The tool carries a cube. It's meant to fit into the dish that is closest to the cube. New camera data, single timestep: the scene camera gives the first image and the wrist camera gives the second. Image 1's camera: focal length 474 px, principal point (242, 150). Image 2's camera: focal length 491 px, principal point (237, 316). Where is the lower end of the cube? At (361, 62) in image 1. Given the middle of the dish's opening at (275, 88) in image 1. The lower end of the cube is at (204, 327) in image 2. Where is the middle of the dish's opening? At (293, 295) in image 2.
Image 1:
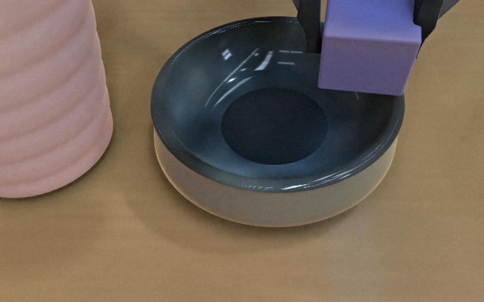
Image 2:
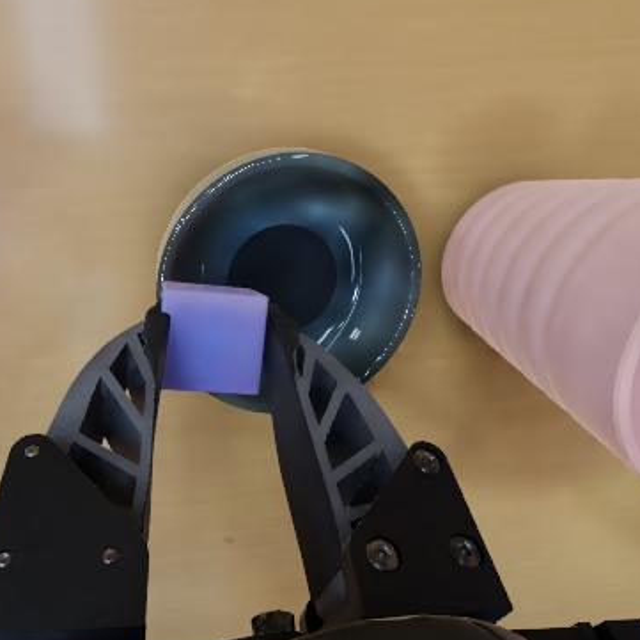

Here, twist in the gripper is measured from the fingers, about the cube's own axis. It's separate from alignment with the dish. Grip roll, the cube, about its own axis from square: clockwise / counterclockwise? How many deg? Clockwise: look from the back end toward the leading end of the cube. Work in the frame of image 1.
2° clockwise
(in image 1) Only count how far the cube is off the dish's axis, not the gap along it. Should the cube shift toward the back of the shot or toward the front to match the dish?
Toward the front
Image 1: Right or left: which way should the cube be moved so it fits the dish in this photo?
left
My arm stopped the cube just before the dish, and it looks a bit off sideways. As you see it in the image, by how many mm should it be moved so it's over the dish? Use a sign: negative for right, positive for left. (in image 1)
+29.9 mm
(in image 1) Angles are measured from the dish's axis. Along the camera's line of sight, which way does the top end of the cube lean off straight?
Toward the camera
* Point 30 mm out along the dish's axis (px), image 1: (279, 19)
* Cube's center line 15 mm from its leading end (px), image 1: (367, 33)
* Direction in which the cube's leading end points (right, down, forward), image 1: [0.08, 0.49, 0.87]
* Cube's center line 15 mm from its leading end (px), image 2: (208, 335)
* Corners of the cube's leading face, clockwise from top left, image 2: (163, 280), (252, 288), (243, 371), (156, 366)
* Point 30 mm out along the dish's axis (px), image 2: (314, 324)
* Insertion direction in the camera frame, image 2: [-0.10, -0.33, 0.94]
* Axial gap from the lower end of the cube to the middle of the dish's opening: 6.9 mm
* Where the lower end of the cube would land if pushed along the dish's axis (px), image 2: (203, 320)
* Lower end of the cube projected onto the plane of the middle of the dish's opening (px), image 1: (357, 76)
